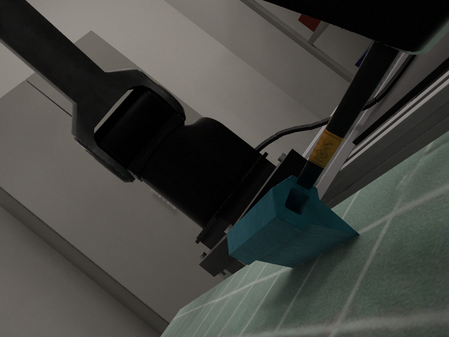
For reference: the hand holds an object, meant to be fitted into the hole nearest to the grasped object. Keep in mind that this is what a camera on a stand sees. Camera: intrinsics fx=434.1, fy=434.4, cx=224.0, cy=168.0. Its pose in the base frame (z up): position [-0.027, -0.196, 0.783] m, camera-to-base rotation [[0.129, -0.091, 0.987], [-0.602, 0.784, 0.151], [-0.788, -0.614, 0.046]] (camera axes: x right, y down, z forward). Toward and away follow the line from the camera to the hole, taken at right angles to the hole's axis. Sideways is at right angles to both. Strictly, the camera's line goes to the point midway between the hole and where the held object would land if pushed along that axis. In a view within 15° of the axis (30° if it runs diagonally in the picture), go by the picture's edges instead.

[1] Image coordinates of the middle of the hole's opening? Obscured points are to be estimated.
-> (297, 201)

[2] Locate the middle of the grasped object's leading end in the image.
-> (306, 180)

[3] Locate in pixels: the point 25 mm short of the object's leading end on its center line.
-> (327, 145)

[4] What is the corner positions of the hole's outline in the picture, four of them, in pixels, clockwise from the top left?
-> (291, 186), (310, 196), (303, 216), (283, 206)

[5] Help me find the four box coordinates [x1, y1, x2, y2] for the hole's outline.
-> [283, 186, 310, 216]

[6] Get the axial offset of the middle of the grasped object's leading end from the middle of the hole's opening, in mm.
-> 4.4

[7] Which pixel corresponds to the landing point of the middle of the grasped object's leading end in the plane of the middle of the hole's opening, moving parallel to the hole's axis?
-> (300, 185)

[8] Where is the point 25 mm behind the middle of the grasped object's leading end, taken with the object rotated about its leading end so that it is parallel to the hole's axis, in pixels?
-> (343, 147)

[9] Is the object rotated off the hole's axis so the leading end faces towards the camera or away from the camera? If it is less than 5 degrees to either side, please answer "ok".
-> Away

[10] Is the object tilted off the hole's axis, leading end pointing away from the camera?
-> Yes

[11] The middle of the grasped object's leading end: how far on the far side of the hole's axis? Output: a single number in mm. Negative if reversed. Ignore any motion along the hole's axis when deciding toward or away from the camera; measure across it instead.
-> 5.4

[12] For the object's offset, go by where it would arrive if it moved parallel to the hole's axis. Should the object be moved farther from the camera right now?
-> No

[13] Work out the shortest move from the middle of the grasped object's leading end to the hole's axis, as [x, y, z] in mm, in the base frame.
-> [-3.6, 4.8, -2.1]

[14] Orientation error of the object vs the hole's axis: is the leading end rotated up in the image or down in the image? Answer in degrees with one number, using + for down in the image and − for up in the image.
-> 8

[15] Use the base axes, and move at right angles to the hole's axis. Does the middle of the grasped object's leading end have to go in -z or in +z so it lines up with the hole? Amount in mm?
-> 2.1 mm -z

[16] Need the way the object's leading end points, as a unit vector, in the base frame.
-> [0.84, 0.51, -0.16]

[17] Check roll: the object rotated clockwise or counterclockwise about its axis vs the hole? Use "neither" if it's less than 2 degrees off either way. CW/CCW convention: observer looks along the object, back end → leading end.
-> Clockwise

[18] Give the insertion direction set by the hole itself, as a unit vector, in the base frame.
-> [0.80, 0.60, 0.00]
